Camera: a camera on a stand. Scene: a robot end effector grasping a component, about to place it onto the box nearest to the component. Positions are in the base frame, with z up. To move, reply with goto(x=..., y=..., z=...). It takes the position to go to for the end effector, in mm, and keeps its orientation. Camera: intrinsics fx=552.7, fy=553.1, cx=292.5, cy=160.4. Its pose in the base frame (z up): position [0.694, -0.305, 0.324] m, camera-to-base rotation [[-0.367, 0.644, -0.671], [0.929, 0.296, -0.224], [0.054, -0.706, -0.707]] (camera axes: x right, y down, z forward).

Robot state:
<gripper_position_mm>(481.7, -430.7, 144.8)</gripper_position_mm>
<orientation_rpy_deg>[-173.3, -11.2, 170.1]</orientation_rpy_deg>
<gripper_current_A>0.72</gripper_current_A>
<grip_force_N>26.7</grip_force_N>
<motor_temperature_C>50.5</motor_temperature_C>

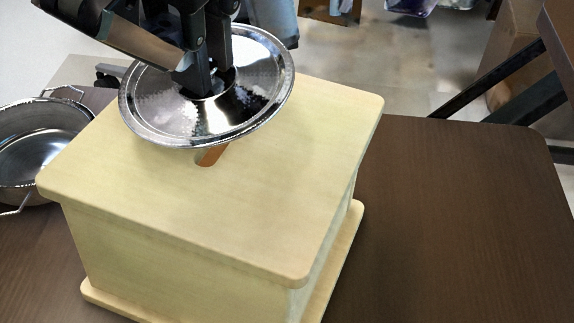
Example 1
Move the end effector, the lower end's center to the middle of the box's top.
goto(x=487.9, y=-416.6, z=116.7)
